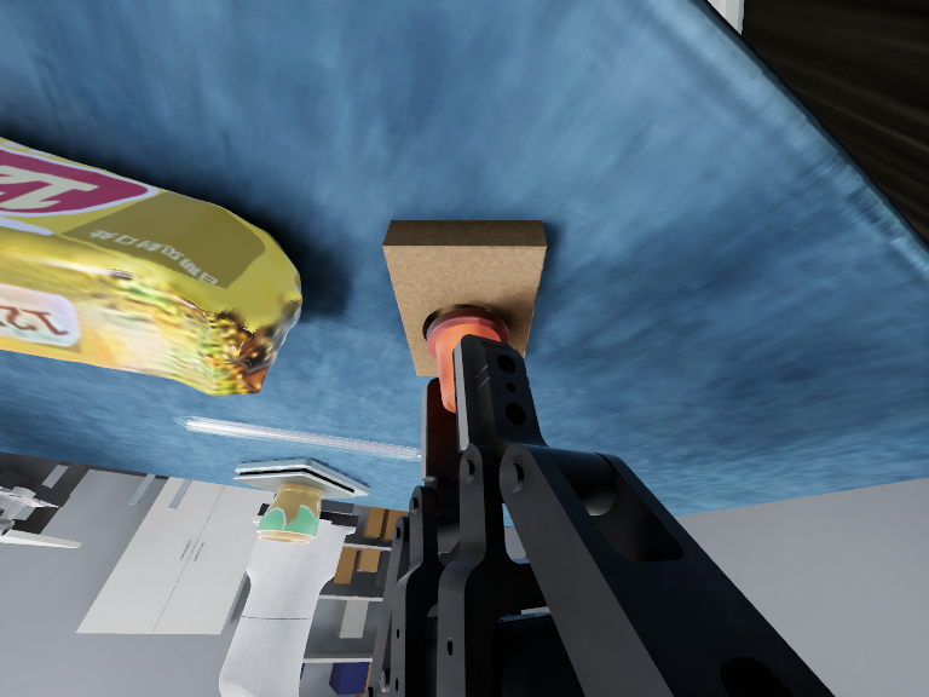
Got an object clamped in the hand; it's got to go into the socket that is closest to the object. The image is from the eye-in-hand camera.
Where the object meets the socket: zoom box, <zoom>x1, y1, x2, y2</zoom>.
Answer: <zoom>390, 230, 590, 430</zoom>
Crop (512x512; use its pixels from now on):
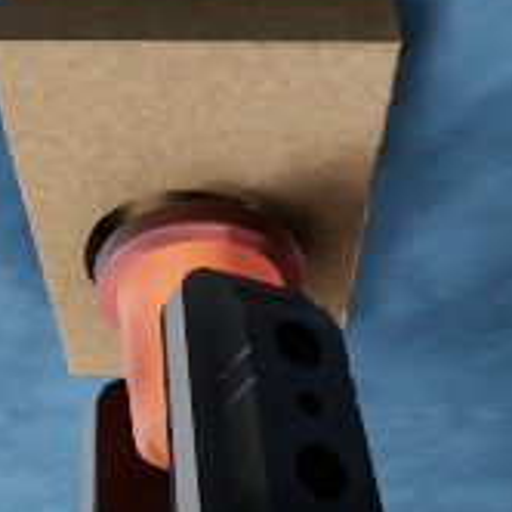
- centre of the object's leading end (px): (198, 271)
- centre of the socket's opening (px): (190, 267)
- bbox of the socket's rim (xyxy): [84, 189, 298, 331]
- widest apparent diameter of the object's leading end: 206 px
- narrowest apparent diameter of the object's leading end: 132 px
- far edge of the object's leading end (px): (194, 331)
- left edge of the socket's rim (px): (84, 261)
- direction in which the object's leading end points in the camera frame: [-0.04, -0.80, 0.60]
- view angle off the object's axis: 50.7 degrees
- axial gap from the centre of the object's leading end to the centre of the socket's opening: 3.6 mm
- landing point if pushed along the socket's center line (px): (199, 254)

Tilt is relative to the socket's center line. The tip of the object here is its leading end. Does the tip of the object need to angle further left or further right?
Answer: Further right

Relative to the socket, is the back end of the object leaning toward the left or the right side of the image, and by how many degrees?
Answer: Toward the right side, 5.0 degrees

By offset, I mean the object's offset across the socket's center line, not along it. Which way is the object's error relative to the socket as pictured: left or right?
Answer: Right

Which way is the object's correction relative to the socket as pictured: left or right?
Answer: Left

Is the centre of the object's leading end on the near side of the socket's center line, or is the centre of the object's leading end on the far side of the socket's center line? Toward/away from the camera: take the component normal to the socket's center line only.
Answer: near side

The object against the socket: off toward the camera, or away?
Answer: toward the camera
